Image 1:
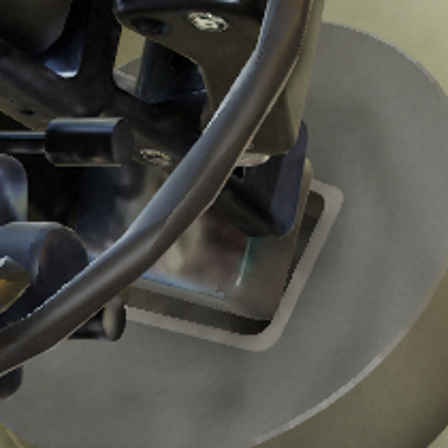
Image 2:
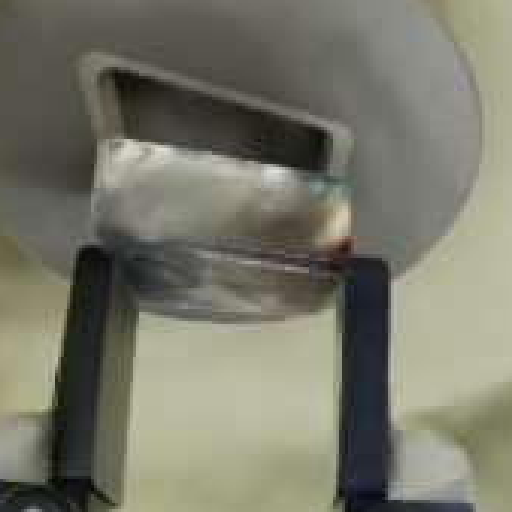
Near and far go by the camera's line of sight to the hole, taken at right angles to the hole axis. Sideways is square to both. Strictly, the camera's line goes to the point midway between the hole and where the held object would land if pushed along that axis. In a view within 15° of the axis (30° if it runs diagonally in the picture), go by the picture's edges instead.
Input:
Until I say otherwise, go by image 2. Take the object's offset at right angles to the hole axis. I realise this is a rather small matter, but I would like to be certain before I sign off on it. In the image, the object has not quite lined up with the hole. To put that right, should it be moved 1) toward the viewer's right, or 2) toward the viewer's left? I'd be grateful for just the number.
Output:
2
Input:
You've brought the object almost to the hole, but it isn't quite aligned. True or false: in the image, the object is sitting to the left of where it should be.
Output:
False
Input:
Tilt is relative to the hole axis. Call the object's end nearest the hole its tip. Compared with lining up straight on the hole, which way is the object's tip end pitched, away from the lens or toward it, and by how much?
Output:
Toward the lens, 19°
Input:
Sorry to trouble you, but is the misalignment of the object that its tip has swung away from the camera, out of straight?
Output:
No
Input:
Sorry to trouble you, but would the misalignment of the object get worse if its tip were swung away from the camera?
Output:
No
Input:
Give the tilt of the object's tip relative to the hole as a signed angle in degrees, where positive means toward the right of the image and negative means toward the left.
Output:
-4°
